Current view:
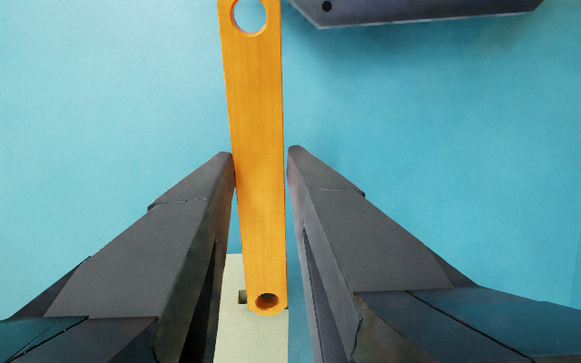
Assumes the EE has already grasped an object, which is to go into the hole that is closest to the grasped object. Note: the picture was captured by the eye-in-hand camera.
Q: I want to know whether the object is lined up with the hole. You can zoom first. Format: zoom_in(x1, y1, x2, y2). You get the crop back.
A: zoom_in(190, 173, 380, 363)
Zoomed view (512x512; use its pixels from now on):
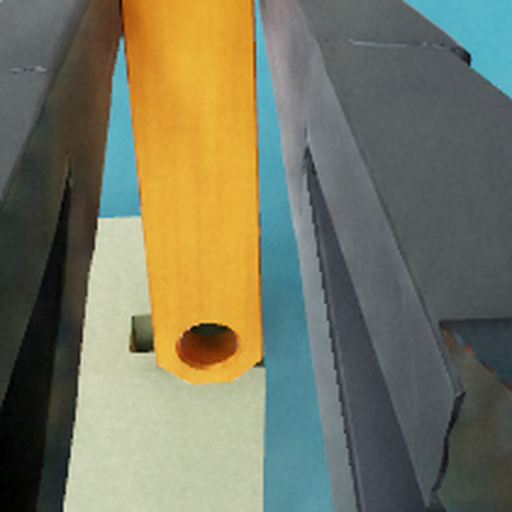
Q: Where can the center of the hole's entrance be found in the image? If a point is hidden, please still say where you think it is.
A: [181, 331]
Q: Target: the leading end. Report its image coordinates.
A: [211, 366]
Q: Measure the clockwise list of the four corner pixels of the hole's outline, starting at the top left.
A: [131, 315], [231, 311], [232, 348], [128, 353]
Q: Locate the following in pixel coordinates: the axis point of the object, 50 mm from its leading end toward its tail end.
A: [191, 48]
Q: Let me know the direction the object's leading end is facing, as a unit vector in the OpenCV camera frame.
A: [0.01, 0.88, 0.48]
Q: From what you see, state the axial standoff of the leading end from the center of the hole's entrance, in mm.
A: 2.1 mm
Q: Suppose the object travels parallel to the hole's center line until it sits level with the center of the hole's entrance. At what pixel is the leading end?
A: [211, 376]
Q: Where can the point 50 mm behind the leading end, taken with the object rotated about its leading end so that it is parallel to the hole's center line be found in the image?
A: [201, 67]
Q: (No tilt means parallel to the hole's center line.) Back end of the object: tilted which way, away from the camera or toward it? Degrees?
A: Away from the camera, 4°
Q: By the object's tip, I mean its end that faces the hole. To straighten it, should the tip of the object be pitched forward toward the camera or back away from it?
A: The tip should be pitched back away from the camera.
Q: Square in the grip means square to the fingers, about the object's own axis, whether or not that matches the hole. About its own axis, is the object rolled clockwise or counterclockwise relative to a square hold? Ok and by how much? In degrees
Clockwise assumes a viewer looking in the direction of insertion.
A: Clockwise, 3 deg
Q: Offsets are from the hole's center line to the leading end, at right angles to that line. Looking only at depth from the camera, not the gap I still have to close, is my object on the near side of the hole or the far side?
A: It's on the near side.
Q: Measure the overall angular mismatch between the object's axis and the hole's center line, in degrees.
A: 5 deg
